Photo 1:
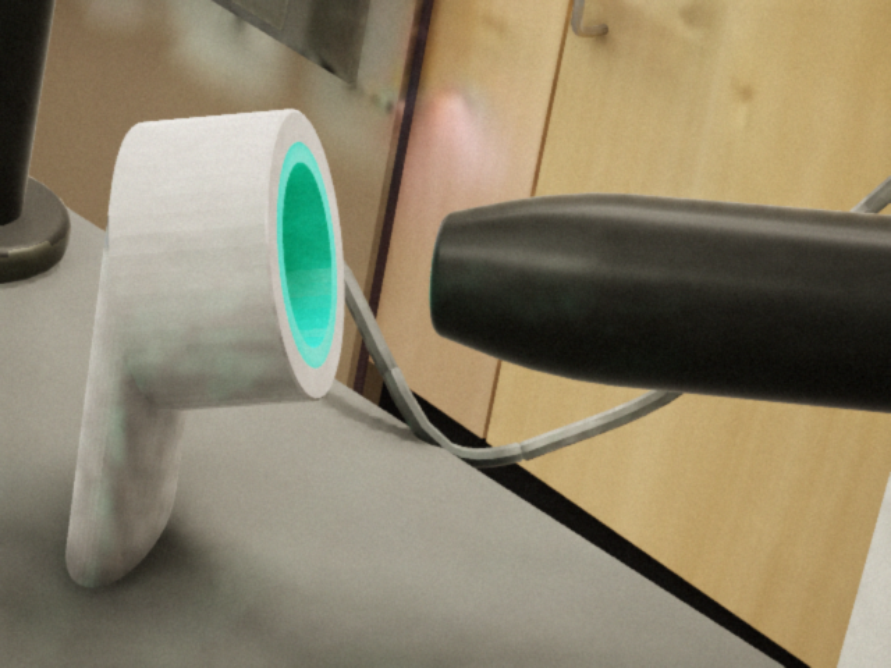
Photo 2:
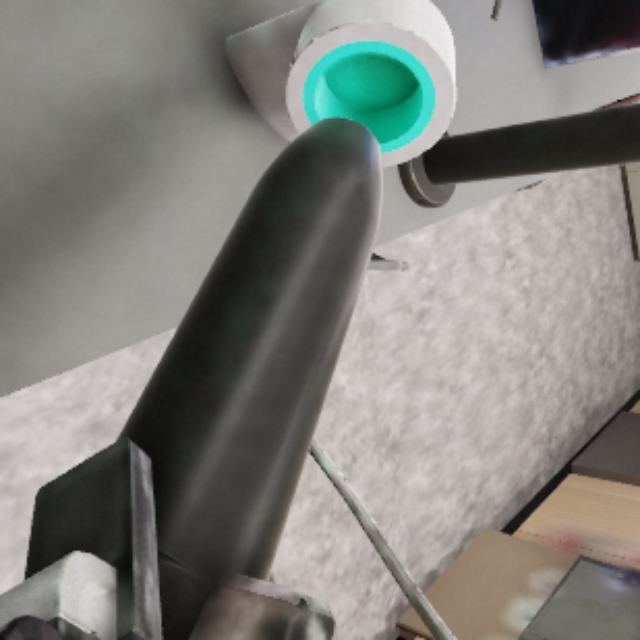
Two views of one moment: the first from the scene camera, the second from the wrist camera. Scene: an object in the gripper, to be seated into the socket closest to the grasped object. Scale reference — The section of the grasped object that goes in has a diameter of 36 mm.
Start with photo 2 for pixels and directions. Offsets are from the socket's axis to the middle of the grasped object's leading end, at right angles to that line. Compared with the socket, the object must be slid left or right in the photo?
Right

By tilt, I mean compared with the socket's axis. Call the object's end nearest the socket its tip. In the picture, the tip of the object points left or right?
right

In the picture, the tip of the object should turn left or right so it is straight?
left

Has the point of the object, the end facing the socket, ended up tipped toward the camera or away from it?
Toward the camera

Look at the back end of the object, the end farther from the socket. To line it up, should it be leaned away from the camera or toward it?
Toward it

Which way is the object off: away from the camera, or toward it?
away
